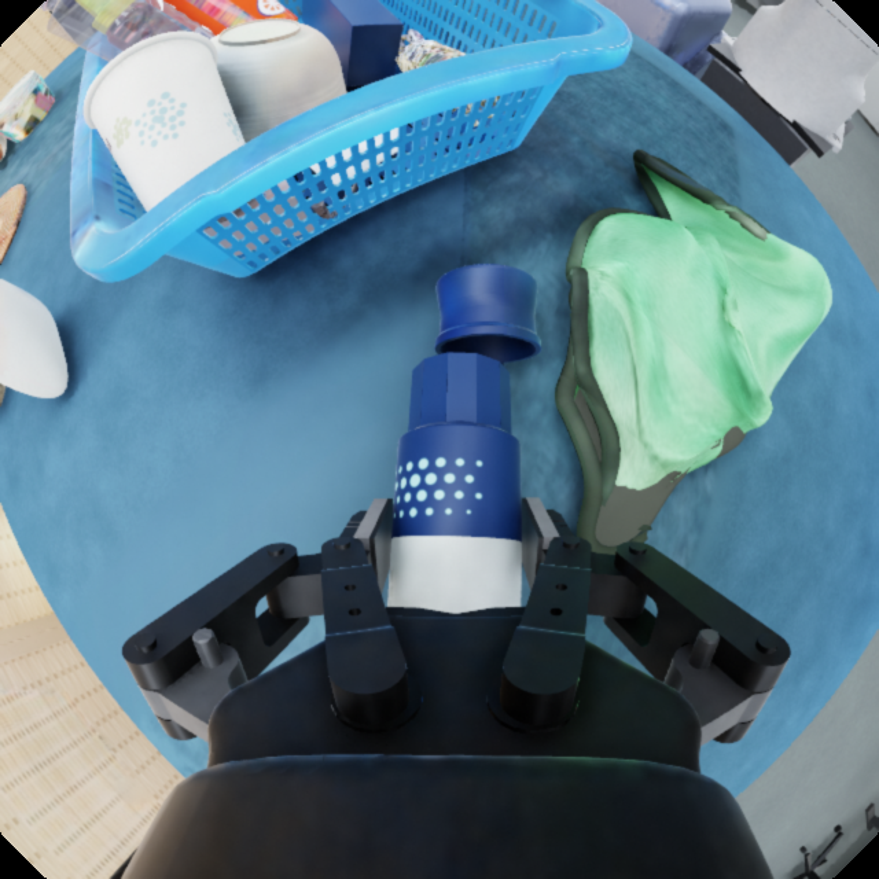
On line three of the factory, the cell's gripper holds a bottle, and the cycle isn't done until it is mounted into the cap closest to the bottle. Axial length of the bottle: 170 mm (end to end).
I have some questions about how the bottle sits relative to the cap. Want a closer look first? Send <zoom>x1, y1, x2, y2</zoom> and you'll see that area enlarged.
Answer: <zoom>190, 180, 660, 650</zoom>
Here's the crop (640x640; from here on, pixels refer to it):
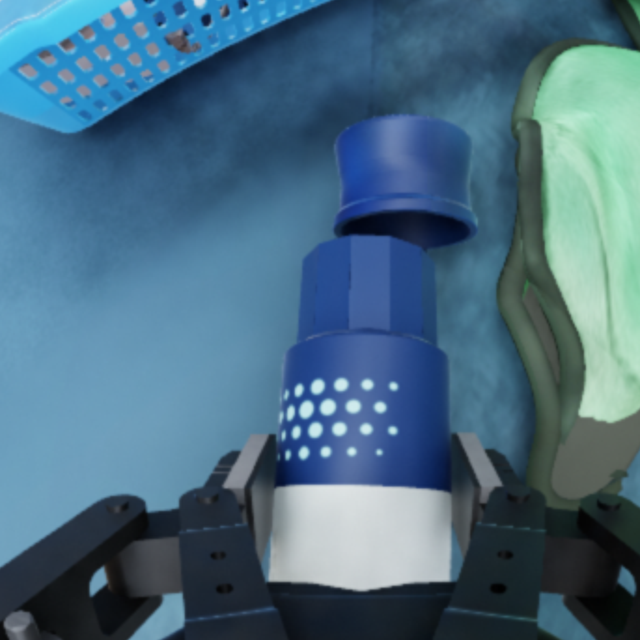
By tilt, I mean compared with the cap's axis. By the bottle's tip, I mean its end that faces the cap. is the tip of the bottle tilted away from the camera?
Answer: yes
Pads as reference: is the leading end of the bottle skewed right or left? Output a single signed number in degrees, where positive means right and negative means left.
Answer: +1.9
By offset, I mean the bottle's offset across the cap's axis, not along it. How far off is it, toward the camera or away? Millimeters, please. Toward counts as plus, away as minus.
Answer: +6.3 mm
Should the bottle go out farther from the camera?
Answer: Yes
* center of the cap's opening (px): (405, 232)
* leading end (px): (368, 268)
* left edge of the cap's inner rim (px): (339, 232)
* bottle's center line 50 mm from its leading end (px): (364, 426)
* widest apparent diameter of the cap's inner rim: 131 px
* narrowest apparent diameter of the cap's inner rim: 36 px
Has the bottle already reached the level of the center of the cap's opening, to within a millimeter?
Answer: no
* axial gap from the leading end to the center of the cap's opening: 13.6 mm
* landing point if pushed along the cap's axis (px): (368, 227)
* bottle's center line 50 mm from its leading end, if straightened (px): (366, 429)
